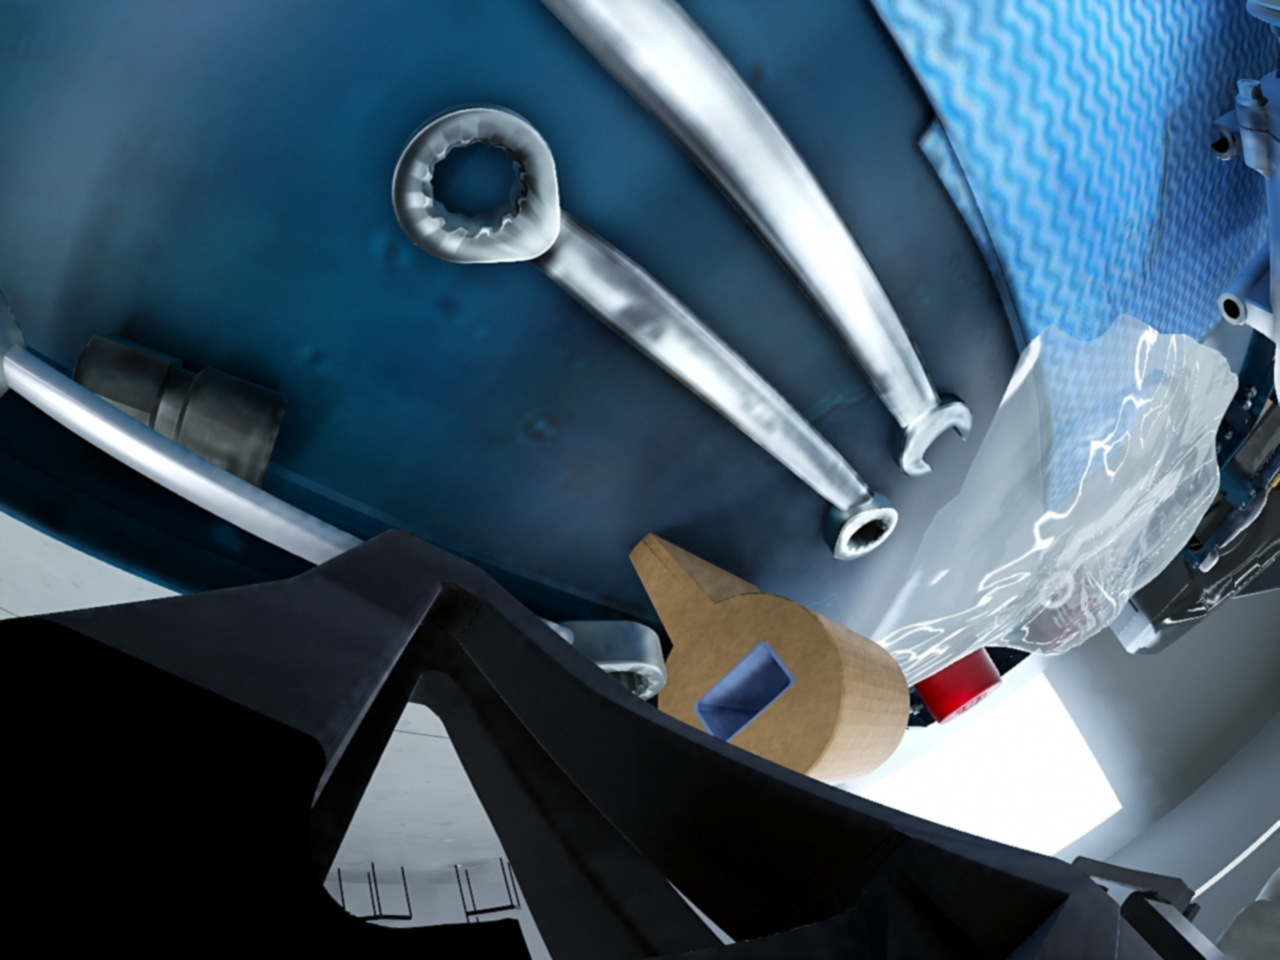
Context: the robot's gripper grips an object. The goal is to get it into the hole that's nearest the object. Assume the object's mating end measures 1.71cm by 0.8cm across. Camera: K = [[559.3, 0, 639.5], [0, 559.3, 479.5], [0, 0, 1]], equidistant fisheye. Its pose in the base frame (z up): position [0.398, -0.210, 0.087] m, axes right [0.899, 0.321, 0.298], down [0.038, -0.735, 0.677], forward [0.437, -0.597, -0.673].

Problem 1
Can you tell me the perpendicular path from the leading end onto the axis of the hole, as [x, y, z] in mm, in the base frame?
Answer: [1.8, 3.2, 2.8]

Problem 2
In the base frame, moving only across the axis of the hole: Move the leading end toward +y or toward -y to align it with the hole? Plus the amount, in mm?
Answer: 3.2 mm +y

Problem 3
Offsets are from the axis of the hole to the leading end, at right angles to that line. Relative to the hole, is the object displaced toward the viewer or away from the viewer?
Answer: Away from the viewer

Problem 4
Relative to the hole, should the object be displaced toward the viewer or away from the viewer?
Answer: Toward the viewer

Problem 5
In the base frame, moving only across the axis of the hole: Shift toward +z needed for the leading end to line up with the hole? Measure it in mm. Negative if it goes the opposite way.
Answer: 2.8

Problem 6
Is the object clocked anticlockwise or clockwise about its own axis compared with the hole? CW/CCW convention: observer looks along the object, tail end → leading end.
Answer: Clockwise

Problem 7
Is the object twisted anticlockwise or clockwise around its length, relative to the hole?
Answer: Clockwise

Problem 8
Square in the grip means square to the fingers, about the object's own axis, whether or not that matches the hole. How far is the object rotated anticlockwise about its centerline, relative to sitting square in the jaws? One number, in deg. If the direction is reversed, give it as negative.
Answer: -23

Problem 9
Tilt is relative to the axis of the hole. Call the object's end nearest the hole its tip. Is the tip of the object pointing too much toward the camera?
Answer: Yes

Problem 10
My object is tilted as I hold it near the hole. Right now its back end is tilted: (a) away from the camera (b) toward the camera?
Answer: a

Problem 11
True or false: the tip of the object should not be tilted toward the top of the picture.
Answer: False
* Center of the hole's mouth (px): [741, 694]
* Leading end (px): [648, 678]
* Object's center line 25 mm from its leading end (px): [525, 637]
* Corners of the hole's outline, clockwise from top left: [695, 705], [762, 642], [792, 682], [720, 745]
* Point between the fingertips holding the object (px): [427, 584]
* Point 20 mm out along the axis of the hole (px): [683, 684]
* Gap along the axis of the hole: 24.1 mm
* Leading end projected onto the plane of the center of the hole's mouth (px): [722, 692]
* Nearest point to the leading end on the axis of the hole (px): [669, 682]
